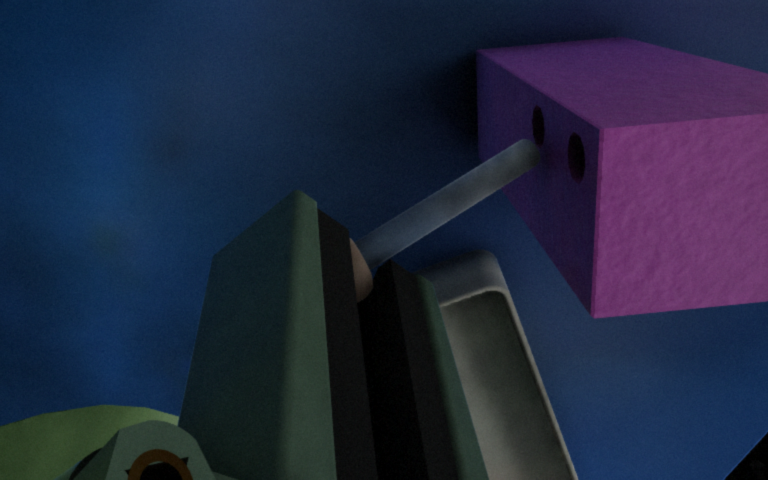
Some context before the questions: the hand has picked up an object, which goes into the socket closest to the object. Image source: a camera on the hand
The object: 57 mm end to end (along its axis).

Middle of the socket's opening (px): [538, 126]
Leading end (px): [533, 149]
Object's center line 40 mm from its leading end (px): [362, 252]
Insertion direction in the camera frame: [1.00, -0.10, 0.02]
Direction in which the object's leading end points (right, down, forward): [0.85, -0.51, 0.17]
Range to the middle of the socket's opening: 13.7 cm
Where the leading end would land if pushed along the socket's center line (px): [542, 149]
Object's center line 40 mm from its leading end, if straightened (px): [332, 168]
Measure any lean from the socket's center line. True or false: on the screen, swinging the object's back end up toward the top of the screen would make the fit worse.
False
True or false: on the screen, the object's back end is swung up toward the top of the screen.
False
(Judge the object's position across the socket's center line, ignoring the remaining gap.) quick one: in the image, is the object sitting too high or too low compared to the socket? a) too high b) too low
b
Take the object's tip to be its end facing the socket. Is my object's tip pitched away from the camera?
Yes.
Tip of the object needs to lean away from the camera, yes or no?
No
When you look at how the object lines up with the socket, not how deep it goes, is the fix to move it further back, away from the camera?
Yes
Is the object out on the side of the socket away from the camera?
No
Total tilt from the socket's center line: 27°
